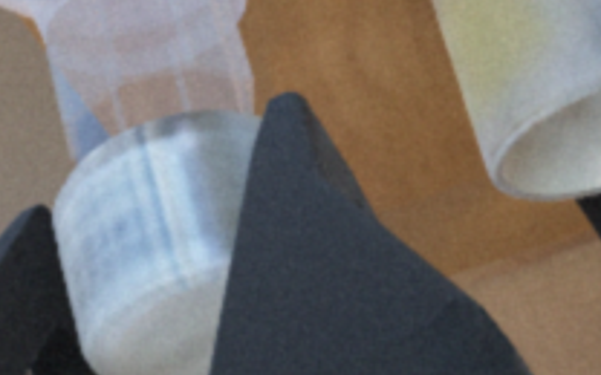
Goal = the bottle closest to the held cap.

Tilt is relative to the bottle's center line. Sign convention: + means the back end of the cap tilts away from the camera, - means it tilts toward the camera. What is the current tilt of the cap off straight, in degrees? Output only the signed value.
-7
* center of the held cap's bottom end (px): (178, 179)
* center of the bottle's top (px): (160, 119)
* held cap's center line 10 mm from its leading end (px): (198, 255)
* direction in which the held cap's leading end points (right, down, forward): [-0.23, -0.70, 0.67]
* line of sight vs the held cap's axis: 58°
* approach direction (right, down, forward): [-0.24, -0.78, 0.58]
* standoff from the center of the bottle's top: 9 mm
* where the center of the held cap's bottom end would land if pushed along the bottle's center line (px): (160, 112)
